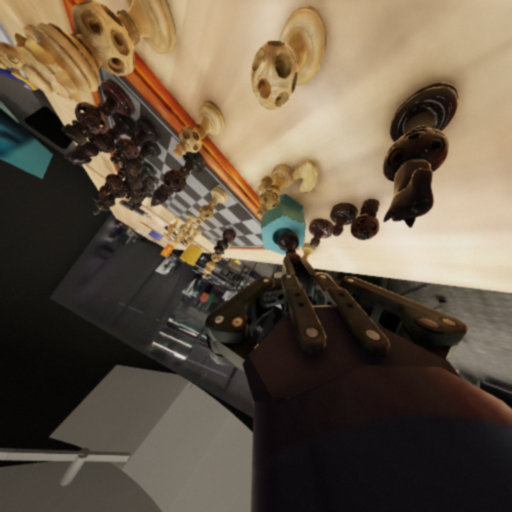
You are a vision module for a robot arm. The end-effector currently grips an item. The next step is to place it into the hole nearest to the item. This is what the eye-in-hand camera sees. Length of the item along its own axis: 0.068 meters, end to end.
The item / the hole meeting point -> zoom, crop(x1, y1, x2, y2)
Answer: crop(220, 190, 320, 290)
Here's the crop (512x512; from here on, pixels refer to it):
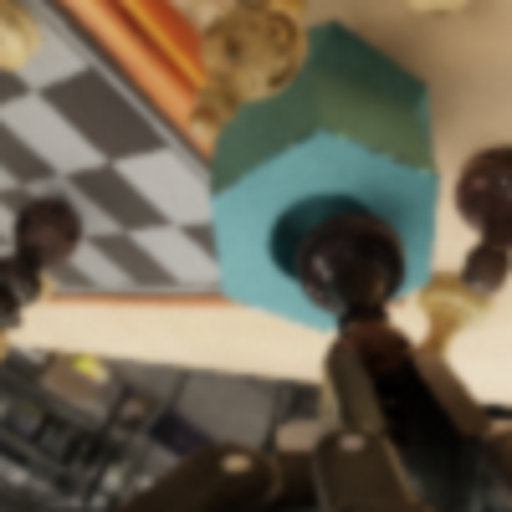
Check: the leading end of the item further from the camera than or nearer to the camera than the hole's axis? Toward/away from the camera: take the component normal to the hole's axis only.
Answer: Further
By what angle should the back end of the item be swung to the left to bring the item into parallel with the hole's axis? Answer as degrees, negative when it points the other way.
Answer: 0.9
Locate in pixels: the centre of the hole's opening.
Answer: (324, 242)
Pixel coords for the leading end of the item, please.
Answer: (348, 257)
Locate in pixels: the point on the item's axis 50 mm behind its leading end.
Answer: (375, 390)
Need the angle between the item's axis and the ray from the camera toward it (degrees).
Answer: 35.6 degrees
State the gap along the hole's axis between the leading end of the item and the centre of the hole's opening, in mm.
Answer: 2.4 mm
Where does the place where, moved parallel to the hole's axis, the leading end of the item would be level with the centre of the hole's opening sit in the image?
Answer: (347, 251)
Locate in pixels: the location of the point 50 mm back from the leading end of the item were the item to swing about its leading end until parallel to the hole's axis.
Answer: (372, 394)
